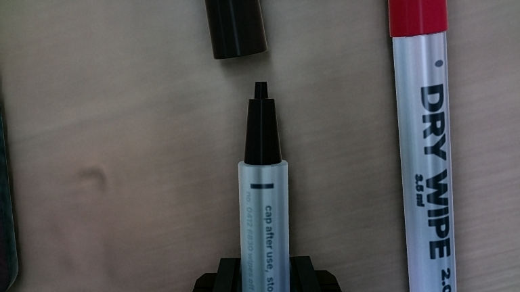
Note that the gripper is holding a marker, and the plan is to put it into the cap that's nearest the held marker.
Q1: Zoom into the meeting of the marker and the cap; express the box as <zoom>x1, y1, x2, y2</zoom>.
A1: <zoom>190, 30, 350, 190</zoom>
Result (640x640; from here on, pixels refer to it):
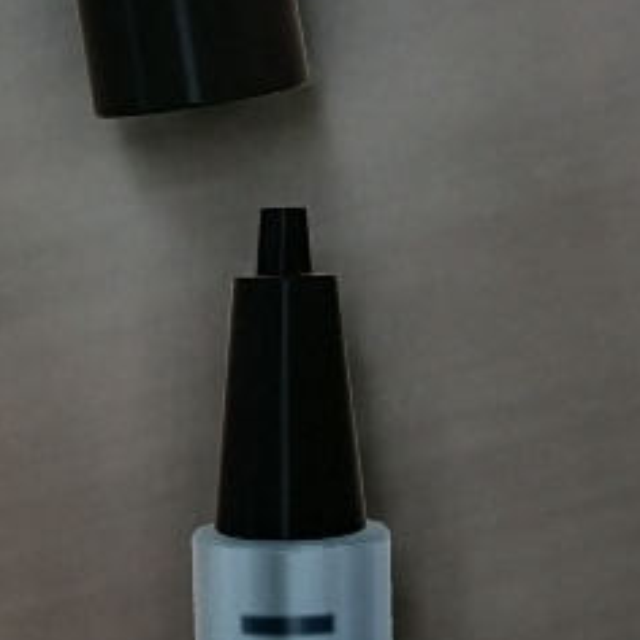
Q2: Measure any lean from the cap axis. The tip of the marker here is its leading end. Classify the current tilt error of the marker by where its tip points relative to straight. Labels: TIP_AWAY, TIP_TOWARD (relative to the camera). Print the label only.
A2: TIP_AWAY
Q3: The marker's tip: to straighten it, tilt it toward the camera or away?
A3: Toward, by 7°.
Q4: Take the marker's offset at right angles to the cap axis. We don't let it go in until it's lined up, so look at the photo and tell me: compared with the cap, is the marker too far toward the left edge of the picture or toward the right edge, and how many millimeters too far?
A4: Toward the right edge, 4.7 mm
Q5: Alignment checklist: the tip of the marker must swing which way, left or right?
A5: left
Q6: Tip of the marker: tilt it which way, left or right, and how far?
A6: 8° to the left
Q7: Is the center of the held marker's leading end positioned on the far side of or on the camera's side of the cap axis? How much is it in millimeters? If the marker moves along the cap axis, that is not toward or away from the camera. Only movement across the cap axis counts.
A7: Can't tell exactly from this view: probably between 7.0 mm to the camera's side and 9.0 mm to the far side. I'd look again from closer, or from another side.
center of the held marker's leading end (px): (282, 207)
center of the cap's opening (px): (202, 100)
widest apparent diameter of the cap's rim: 188 px
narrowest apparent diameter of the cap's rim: 10 px
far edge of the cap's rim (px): (203, 95)
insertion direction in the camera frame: [-0.16, -0.96, -0.25]
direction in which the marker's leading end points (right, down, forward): [-0.02, -0.99, -0.13]
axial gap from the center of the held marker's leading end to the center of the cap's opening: 8.8 mm
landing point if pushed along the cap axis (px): (264, 92)
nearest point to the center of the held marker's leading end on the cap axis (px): (221, 214)
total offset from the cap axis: 5.3 mm
